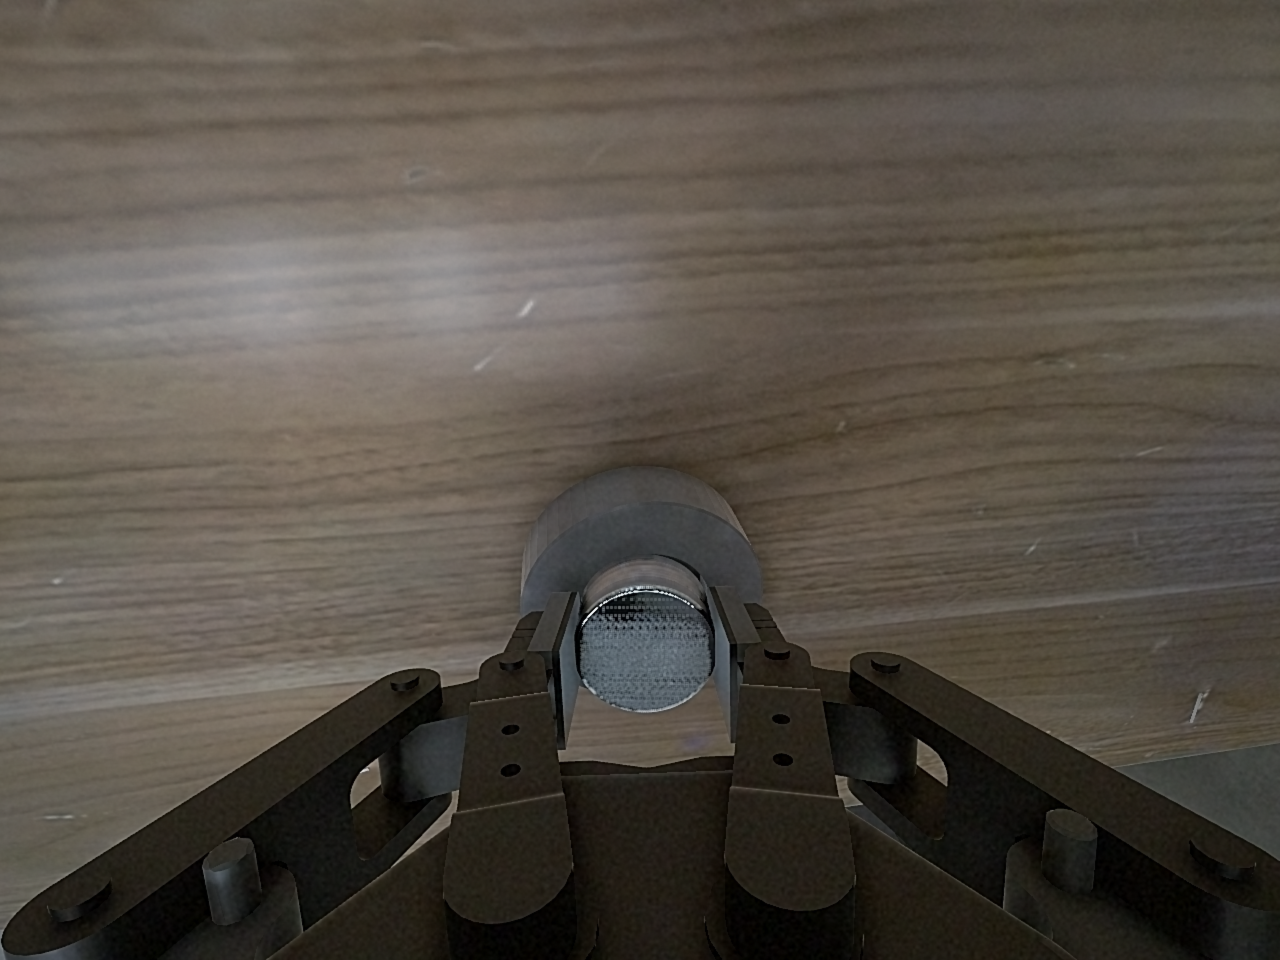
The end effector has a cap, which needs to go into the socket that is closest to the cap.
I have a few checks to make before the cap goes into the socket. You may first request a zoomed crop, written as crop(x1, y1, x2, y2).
crop(510, 420, 800, 710)
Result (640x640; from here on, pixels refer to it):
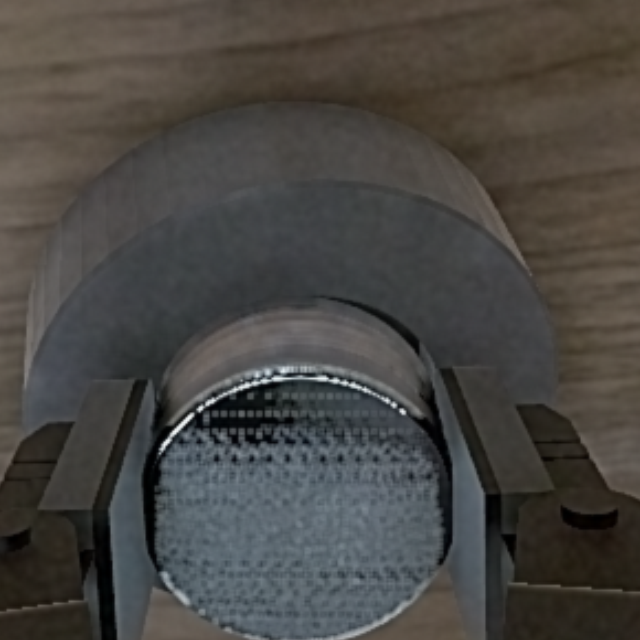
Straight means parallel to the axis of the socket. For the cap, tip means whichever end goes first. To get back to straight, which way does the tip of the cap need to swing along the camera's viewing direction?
Toward the camera
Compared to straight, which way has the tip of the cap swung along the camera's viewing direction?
Away from the camera
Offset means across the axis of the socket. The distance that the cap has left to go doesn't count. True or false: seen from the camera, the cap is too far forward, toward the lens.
True
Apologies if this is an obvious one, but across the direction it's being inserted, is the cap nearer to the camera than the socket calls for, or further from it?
nearer
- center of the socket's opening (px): (298, 415)
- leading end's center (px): (295, 428)
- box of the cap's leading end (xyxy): [152, 295, 439, 552]
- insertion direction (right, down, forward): [-0.14, -0.47, 0.87]
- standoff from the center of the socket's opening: 6.1 mm
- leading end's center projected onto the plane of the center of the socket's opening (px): (288, 396)
